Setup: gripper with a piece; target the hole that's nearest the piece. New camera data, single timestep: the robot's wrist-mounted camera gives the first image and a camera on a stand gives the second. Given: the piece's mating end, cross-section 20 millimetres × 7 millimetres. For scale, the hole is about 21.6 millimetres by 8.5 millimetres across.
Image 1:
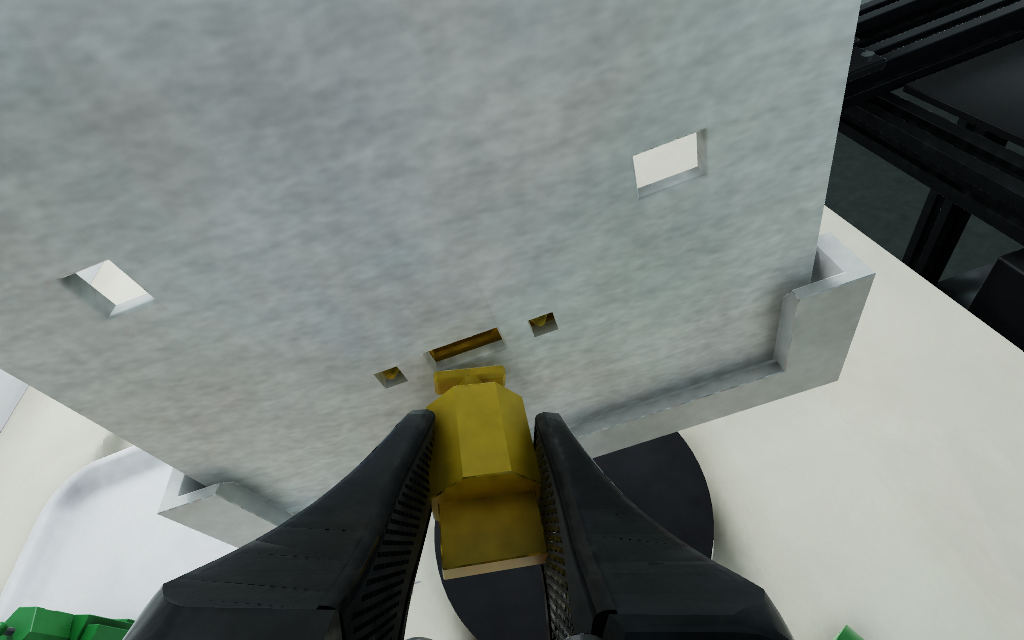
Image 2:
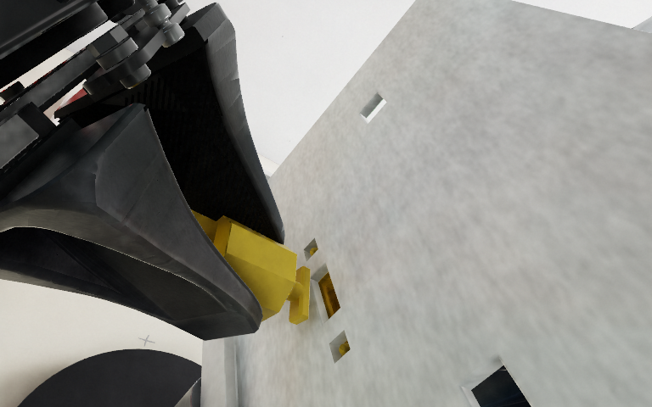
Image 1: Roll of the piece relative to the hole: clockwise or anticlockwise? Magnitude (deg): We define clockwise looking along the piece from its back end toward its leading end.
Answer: 20° clockwise

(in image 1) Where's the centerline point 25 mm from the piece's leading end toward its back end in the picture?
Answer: [479, 450]

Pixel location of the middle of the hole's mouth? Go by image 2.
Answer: [323, 291]

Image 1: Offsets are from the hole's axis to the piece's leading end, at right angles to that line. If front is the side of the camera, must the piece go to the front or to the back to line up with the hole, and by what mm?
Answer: To the front, 6.2 mm.

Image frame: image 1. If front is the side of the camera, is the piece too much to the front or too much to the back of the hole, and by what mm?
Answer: Too much to the back, 6.2 mm.

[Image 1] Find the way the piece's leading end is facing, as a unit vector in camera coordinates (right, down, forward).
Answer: [-0.17, -0.68, 0.71]

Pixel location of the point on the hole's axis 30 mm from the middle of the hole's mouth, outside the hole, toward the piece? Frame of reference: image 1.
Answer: [478, 443]

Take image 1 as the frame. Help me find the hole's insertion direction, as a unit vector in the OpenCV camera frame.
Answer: [-0.17, -0.67, 0.72]

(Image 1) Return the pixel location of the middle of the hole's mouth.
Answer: [465, 351]

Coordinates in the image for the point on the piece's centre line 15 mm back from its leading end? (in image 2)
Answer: [270, 281]

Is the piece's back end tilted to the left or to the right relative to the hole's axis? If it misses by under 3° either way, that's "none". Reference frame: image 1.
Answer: none

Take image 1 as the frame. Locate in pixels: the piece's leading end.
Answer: [469, 373]

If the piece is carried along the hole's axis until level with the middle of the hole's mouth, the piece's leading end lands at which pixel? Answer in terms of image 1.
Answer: [468, 366]

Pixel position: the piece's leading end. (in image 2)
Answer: [305, 296]

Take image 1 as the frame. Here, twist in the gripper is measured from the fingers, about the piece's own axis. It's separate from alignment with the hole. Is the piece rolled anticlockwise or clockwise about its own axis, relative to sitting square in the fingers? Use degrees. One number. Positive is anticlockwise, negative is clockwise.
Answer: 0

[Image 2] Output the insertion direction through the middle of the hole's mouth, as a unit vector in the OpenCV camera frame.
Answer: [0.74, 0.45, 0.50]

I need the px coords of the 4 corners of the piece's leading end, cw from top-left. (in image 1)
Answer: [433, 369], [504, 362], [503, 378], [434, 385]

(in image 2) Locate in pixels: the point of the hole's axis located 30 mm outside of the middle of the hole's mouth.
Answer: [251, 258]

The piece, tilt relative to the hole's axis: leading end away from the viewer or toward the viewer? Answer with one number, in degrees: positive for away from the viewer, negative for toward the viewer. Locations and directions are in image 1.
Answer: -1

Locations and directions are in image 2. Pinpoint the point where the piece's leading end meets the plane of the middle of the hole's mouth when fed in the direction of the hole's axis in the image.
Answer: [311, 299]

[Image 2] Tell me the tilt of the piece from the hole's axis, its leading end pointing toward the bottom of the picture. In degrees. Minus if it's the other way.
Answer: -1

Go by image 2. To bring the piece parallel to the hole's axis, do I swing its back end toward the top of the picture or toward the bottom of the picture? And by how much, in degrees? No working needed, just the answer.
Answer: 1° up
